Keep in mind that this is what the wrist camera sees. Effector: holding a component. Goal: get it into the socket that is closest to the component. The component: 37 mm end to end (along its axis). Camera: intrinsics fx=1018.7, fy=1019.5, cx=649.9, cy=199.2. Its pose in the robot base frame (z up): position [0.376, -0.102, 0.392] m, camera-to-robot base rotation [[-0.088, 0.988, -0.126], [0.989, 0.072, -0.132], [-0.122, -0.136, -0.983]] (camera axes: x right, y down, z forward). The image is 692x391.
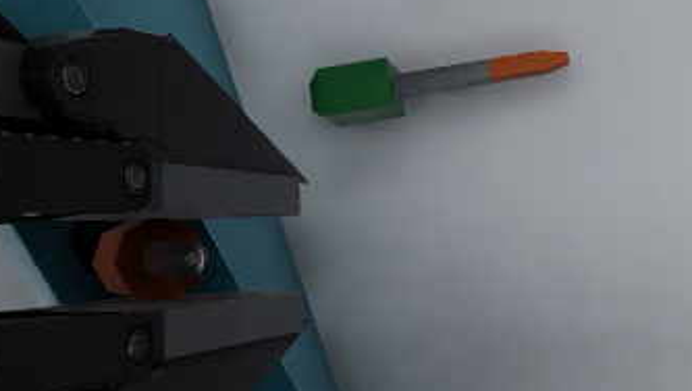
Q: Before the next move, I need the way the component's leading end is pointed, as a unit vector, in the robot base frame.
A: [0.00, -0.70, -0.71]
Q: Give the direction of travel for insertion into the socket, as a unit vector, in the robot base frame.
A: [0.00, -0.70, -0.72]
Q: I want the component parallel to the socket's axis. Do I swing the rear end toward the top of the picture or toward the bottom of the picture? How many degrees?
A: 0°
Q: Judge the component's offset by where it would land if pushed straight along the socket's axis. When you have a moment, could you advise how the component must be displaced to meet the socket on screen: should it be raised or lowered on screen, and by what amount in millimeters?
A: Raised, 4 mm
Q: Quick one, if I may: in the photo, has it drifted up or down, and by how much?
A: Down, 4 mm
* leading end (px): [136, 259]
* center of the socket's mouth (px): [121, 235]
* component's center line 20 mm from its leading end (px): [164, 259]
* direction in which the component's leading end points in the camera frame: [-0.61, 0.05, 0.79]
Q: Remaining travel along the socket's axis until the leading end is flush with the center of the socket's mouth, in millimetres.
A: Unclear from nearly end-on: probably 0 to 11 mm. A look from the side would help.
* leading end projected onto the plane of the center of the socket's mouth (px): [134, 259]
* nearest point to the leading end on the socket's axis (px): [122, 235]
